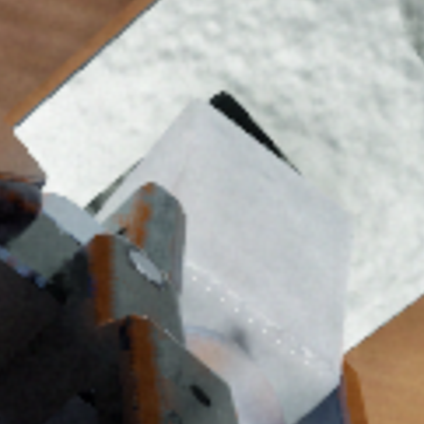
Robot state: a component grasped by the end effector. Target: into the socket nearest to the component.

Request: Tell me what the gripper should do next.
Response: Swing the component's tail end 5 degrees to the right and 2 degrees toward the viewer, pivoting on its leading end. Turn it 11 degrees clockwise, as seen from its tail end. Move the component 0.8 mm away from the viewer. Then slide it straight in.

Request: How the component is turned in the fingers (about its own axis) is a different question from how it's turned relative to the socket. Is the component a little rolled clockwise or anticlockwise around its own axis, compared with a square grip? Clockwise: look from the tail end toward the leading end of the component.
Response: anticlockwise
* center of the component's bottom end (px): (213, 231)
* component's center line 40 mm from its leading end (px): (196, 333)
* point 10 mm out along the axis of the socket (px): (213, 248)
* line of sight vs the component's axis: 22 degrees
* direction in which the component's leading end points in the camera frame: [0.13, -0.37, 0.92]
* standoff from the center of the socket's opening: 3.5 mm
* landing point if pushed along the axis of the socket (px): (212, 225)
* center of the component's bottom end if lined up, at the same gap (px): (213, 235)
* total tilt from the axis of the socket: 5 degrees
